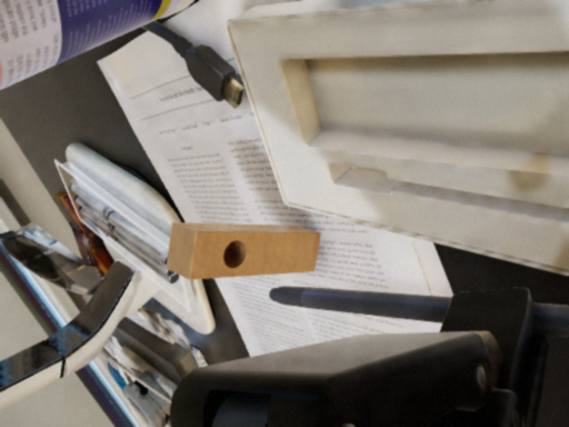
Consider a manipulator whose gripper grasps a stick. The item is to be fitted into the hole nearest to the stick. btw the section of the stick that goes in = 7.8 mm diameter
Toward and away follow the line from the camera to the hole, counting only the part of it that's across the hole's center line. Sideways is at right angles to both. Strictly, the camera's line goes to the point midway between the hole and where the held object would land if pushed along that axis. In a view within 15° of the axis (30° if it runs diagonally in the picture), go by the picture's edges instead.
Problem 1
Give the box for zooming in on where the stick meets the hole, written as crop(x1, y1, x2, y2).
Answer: crop(200, 220, 340, 360)
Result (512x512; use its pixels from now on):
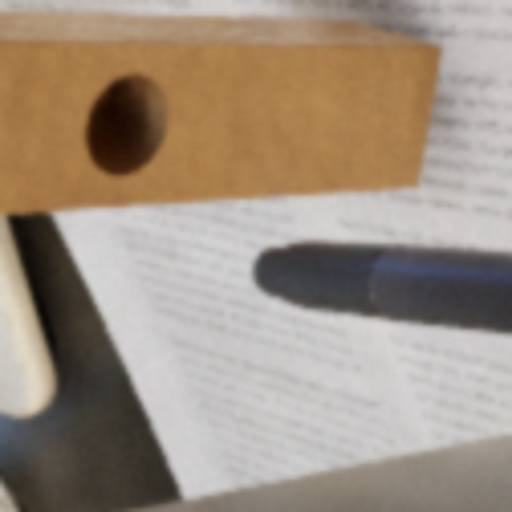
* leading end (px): (263, 270)
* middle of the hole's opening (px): (128, 125)
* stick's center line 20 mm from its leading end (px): (384, 281)
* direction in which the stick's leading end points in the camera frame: [-0.68, 0.05, 0.73]
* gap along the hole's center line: 29.8 mm
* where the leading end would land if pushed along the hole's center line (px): (106, 200)
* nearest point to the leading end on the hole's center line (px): (287, 187)

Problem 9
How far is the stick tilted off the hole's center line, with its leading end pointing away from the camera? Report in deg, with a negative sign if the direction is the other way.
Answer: +7

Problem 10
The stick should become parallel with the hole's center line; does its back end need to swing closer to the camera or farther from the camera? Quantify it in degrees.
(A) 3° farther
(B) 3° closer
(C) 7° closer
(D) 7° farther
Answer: D

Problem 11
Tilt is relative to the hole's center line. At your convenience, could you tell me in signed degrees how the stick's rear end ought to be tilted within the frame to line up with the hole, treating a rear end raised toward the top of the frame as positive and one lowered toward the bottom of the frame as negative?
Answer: -12°

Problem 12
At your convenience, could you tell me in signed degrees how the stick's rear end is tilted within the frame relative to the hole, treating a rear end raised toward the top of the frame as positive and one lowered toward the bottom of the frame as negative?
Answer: +12°
